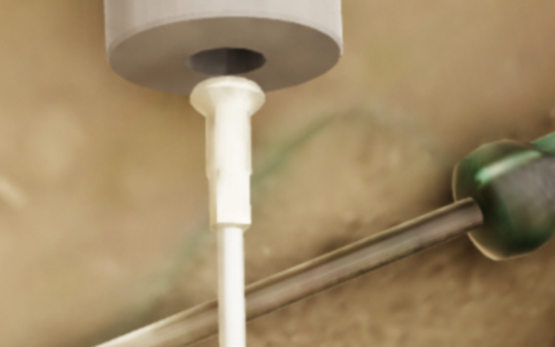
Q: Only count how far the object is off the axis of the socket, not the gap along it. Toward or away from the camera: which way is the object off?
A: Toward the camera

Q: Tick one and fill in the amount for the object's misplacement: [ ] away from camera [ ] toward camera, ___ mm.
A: Toward camera, 4 mm

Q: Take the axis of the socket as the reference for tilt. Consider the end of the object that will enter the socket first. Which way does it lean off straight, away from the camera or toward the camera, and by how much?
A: Away from the camera, 6°

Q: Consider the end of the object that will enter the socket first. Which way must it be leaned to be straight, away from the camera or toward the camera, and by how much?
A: Toward the camera, 6°

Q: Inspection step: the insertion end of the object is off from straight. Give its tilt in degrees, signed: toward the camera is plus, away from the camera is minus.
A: -6°
